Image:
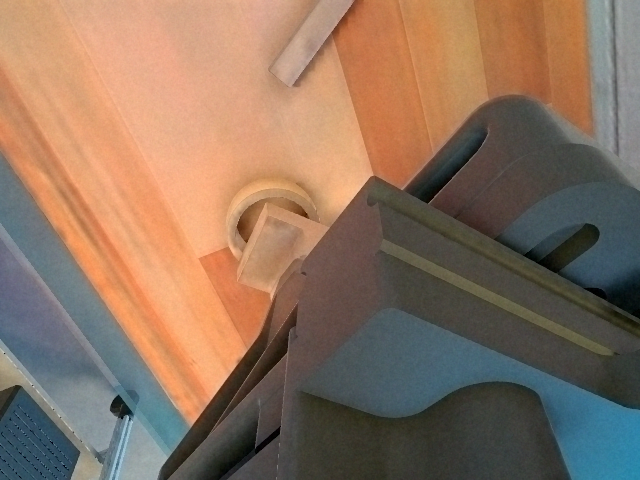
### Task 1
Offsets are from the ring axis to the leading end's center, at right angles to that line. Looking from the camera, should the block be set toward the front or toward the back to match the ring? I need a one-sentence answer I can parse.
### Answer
It should be set toward the front.
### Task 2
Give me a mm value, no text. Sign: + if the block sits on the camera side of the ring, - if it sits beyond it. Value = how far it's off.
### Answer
-1.1
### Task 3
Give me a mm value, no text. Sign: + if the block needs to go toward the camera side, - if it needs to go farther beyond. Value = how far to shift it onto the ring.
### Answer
1.1
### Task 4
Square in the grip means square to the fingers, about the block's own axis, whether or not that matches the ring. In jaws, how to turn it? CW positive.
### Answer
+3°
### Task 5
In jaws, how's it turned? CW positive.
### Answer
-3°
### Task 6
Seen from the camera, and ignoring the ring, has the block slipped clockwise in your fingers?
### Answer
No
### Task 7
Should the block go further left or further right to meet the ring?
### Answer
left
